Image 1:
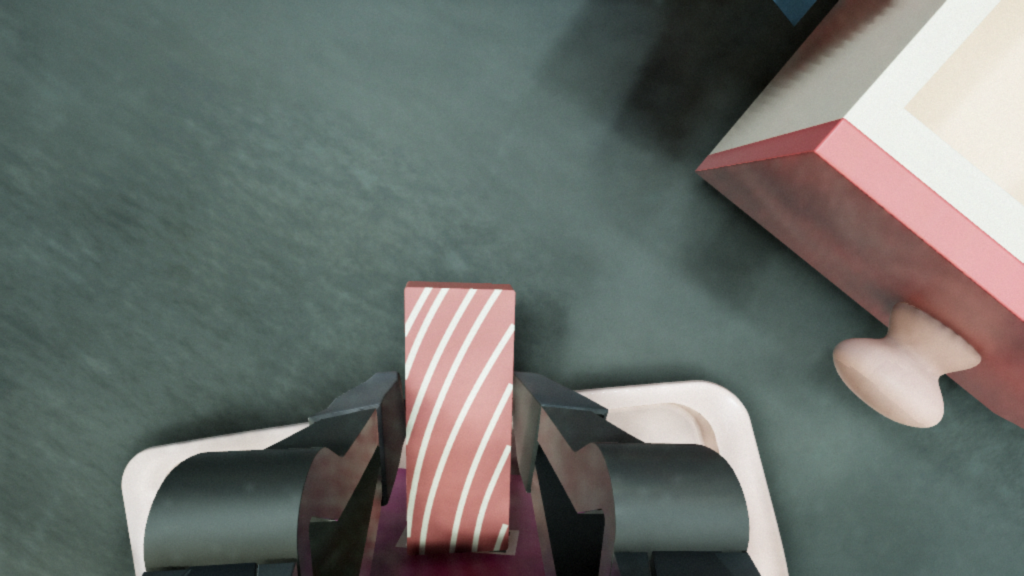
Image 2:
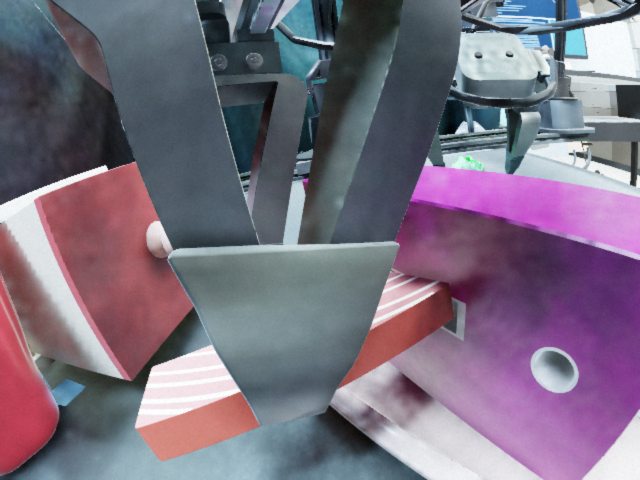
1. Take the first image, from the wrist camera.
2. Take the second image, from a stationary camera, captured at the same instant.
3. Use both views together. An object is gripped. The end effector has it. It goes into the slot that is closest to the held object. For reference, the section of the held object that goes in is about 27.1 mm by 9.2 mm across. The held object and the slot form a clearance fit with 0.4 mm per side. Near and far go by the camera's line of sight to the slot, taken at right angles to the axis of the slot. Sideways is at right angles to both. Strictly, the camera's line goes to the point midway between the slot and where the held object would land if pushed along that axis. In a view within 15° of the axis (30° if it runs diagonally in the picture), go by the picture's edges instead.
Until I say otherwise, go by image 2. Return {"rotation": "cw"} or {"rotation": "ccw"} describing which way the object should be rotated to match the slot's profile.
{"rotation": "cw"}

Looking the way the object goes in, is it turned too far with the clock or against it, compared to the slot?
Against it

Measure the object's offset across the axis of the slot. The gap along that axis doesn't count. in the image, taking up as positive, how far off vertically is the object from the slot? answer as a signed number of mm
+2 mm

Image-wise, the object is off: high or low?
High

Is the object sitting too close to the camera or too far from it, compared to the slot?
Too close
